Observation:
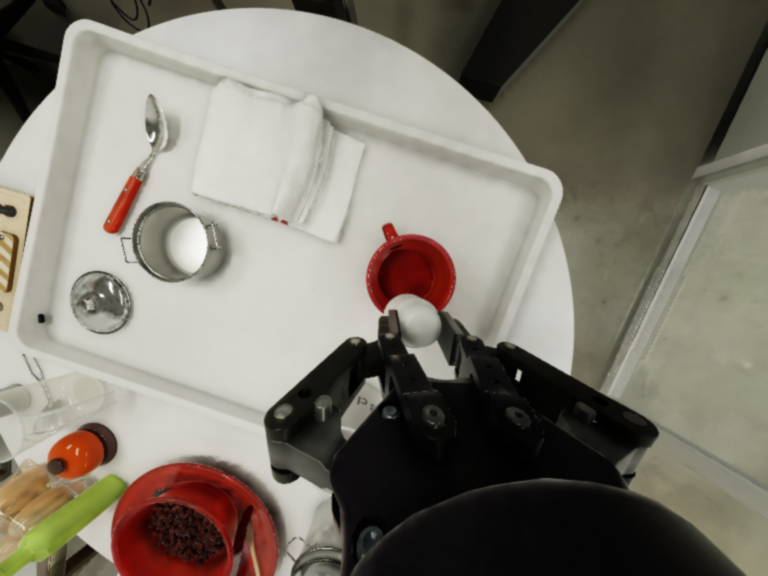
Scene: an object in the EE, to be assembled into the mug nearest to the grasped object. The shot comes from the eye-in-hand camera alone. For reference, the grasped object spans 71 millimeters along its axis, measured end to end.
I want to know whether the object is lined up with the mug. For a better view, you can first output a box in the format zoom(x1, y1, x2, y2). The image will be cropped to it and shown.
zoom(260, 170, 530, 440)
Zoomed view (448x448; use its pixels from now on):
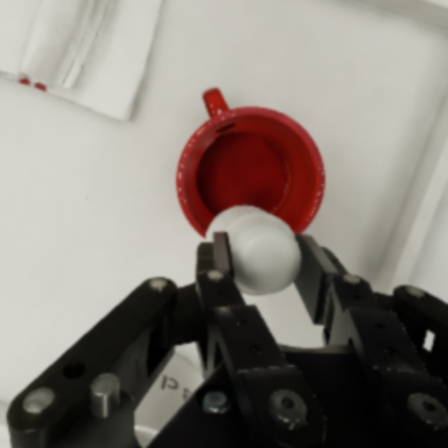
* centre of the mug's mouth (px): (250, 181)
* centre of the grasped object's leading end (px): (243, 244)
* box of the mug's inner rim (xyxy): [183, 114, 318, 247]
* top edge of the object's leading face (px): (243, 205)
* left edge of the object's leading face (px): (204, 244)
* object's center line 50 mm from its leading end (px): (260, 254)
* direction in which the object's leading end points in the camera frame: [-0.04, 0.05, 1.00]
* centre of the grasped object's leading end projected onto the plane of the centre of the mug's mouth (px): (242, 239)
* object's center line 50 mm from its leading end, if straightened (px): (250, 268)
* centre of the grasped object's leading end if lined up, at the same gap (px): (252, 182)
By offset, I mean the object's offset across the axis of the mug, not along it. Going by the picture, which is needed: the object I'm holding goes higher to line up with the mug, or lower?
higher
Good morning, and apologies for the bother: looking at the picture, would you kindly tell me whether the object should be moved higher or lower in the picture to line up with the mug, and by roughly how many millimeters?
Higher, by 36.0 mm
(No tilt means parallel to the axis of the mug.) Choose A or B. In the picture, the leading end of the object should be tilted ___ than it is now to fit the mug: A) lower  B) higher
B
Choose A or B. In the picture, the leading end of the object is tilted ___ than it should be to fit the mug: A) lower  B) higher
A
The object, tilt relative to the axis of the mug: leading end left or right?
left
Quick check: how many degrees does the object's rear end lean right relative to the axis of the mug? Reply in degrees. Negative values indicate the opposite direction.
4.8
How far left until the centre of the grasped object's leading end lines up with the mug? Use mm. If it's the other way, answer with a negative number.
-4.9
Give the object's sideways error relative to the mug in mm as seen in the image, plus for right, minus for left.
-4.9 mm
